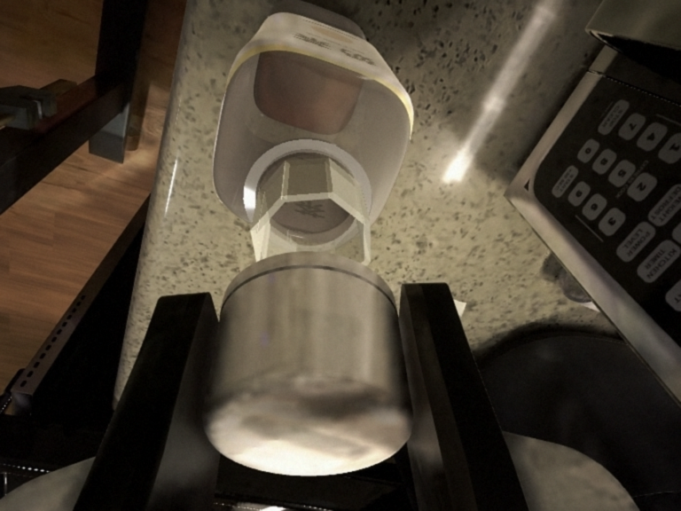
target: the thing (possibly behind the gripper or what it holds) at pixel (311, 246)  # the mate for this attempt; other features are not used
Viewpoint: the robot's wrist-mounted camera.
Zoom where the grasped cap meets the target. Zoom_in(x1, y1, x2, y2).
zoom_in(170, 120, 540, 490)
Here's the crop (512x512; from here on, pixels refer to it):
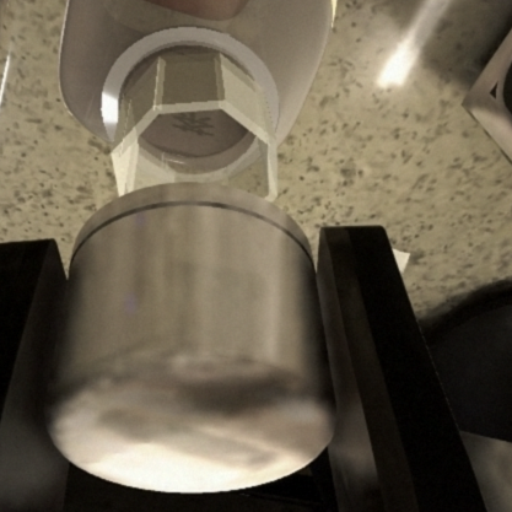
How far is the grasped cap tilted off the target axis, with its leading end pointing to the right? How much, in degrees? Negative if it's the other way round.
+1
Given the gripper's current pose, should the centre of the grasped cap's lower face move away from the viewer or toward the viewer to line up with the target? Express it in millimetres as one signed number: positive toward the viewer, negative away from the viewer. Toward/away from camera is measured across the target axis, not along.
+2
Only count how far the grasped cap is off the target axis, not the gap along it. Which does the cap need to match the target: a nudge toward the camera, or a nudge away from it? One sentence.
It needs a nudge toward the camera.
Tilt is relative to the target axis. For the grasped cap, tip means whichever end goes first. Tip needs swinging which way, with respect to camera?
Away from the camera.
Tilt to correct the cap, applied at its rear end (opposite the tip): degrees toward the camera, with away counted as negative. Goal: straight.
9°
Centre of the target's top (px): (196, 175)
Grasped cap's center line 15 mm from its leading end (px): (192, 371)
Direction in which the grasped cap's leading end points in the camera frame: [-0.04, -0.67, 0.74]
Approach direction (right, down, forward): [-0.06, -0.56, 0.83]
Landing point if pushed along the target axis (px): (193, 189)
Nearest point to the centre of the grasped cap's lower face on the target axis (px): (196, 253)
